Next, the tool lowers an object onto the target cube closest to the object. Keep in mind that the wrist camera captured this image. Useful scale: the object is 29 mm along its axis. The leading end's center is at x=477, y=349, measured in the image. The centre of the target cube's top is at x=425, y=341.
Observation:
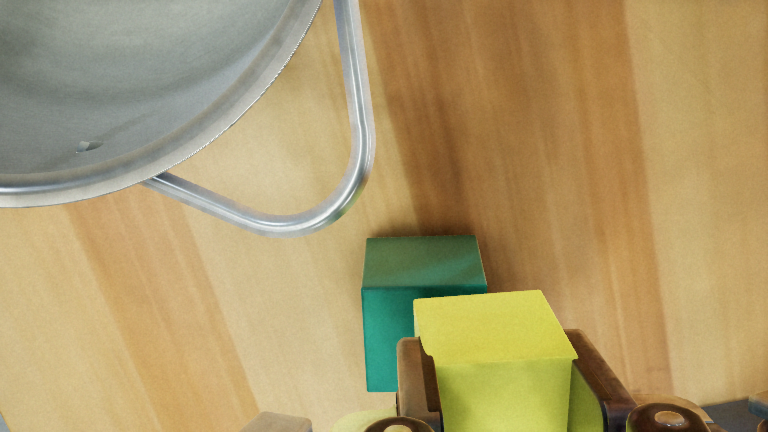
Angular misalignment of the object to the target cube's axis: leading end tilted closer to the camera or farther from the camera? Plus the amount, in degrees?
farther, 1 deg

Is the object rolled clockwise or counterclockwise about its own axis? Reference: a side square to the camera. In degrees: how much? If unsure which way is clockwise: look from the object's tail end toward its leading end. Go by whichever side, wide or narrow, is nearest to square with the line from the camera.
clockwise, 16 deg

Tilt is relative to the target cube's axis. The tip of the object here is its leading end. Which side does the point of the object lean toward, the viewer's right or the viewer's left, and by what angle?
The viewer's left, 5°

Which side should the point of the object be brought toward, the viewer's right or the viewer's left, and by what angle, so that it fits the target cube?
The viewer's right, 5°

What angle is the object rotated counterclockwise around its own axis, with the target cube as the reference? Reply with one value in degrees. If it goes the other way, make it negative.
1

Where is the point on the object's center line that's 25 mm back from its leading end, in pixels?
x=499, y=412

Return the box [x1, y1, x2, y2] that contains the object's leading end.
[412, 288, 541, 407]

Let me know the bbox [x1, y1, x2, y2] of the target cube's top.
[359, 284, 488, 394]

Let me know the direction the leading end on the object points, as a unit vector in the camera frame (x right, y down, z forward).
[-0.06, -0.35, 0.93]

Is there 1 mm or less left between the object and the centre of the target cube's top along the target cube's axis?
no

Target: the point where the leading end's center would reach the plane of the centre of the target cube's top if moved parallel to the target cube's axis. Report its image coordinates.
x=475, y=337
